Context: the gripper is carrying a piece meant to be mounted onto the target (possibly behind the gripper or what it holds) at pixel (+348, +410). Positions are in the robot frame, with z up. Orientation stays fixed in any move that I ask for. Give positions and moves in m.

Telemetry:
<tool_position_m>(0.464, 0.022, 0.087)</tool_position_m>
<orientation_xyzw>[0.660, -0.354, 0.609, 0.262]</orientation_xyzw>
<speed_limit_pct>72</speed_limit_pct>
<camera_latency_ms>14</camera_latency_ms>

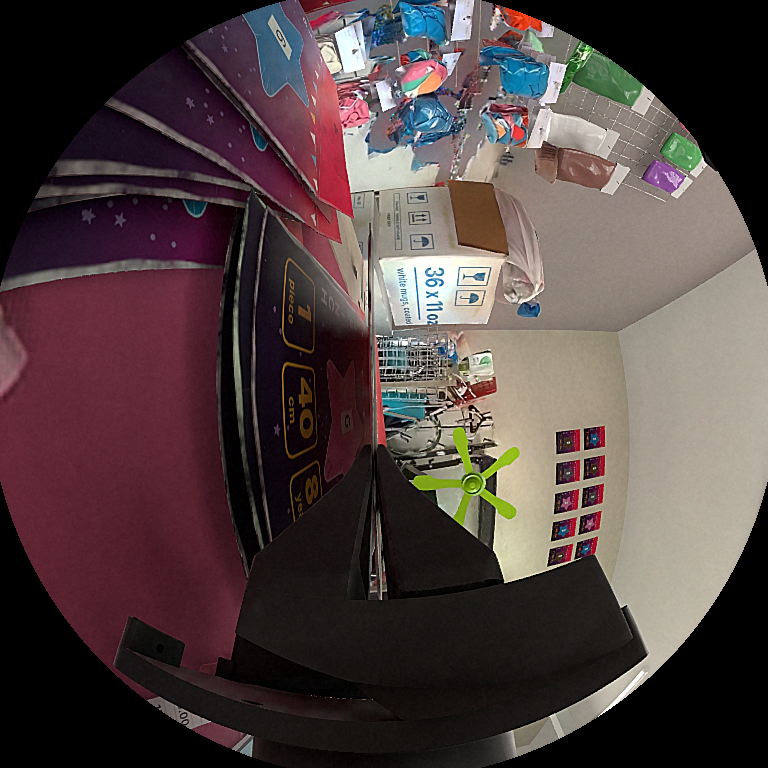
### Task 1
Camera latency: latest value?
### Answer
14 ms
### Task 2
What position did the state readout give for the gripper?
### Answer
(0.464, 0.022, 0.087)
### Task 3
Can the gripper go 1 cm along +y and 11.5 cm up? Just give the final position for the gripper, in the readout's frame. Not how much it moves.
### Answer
(0.464, 0.032, 0.202)
